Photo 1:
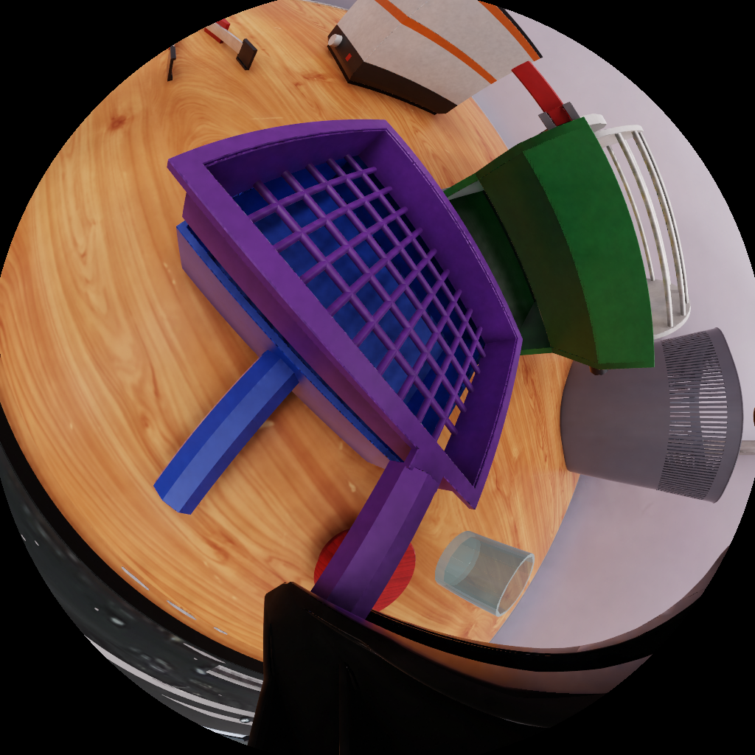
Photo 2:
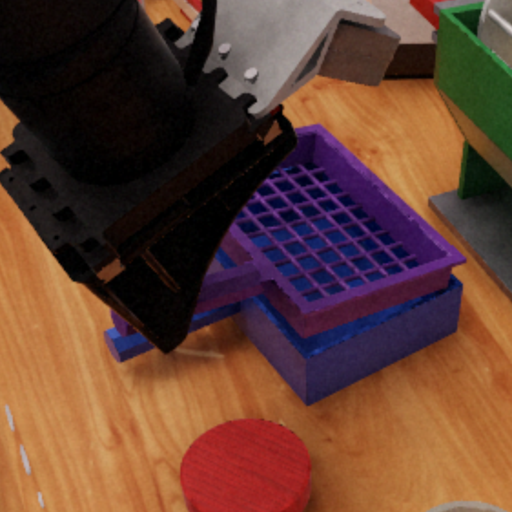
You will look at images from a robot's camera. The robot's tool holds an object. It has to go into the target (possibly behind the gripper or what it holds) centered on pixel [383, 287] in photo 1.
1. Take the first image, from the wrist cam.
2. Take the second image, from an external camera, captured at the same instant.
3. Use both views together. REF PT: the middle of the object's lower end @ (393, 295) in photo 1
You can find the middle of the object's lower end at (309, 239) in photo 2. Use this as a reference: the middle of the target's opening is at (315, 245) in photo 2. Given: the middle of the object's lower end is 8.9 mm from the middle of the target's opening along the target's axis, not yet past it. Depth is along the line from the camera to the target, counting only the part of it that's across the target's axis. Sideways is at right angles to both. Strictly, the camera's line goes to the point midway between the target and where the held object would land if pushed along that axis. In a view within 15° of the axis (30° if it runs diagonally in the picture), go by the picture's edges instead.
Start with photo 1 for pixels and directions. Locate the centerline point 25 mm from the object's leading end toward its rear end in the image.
(443, 273)

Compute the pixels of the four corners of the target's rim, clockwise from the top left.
(185, 226), (358, 147), (489, 336), (411, 472)

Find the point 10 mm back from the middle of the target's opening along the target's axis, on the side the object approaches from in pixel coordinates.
(398, 281)

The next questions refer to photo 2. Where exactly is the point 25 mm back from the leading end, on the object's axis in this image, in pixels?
(313, 202)

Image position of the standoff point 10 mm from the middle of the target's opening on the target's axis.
(315, 231)

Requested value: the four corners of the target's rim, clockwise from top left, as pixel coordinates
(176, 208), (321, 157), (457, 283), (307, 354)

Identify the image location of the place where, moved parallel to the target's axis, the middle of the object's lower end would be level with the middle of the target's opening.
(309, 251)

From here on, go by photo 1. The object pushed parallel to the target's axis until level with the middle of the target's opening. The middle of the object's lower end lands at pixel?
(380, 300)

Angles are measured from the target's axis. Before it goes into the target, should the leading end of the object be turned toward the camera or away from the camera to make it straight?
away

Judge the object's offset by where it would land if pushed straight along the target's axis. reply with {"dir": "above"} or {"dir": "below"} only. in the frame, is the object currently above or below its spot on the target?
{"dir": "below"}

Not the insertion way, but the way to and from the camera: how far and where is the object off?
4.9 mm too close to the camera

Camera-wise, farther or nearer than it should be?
Nearer

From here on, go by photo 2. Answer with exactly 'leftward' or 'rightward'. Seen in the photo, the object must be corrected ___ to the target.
rightward

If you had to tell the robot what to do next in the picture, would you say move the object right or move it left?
I'd say move it right.
